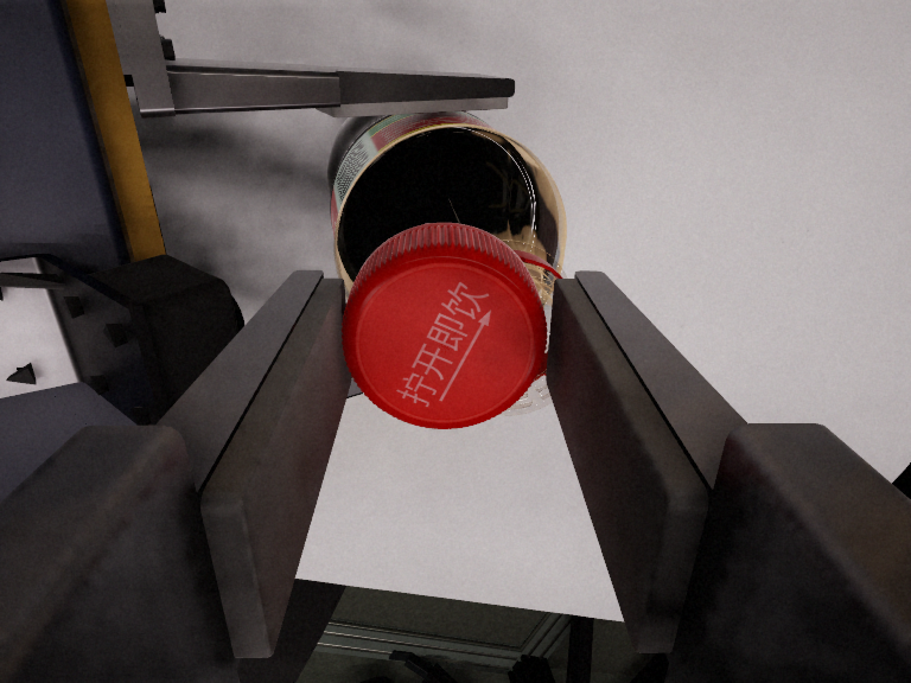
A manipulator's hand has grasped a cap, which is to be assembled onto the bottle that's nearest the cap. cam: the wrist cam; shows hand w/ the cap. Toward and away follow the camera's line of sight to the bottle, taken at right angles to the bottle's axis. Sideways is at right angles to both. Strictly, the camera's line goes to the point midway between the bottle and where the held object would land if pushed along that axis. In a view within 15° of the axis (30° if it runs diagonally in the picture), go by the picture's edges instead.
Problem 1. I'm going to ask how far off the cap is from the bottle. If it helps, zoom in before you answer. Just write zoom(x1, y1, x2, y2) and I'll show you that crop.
zoom(230, 0, 710, 480)
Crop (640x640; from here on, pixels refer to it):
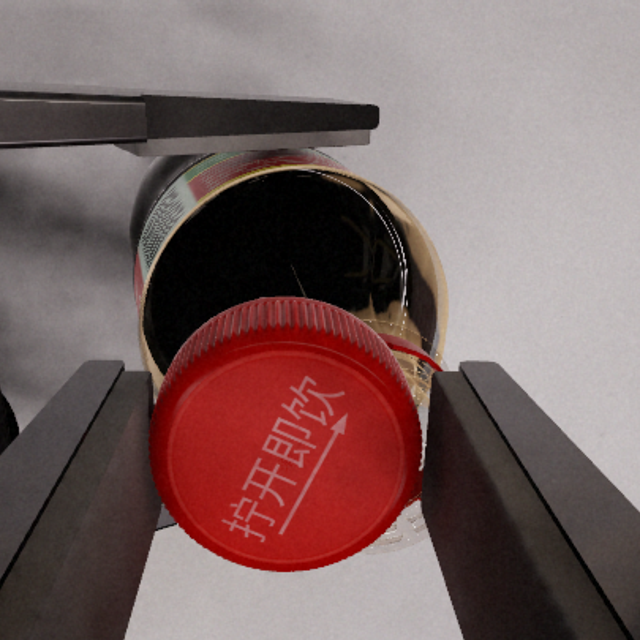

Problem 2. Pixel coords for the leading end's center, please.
(285, 417)

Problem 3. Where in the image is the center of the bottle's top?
(389, 478)

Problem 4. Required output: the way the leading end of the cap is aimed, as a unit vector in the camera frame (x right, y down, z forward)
[-0.03, -0.43, 0.90]

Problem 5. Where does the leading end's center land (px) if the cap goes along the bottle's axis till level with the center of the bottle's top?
(280, 408)

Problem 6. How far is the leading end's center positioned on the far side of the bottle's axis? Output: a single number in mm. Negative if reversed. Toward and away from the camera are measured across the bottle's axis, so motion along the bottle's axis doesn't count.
-17

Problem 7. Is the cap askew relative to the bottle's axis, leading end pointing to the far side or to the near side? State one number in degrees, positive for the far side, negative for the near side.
8

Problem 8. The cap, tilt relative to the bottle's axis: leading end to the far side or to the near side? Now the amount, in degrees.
8° to the far side

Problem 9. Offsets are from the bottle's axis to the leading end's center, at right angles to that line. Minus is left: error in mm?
-8 mm

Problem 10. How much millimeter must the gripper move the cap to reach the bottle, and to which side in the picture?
8 mm to the right

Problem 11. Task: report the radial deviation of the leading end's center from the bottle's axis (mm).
19
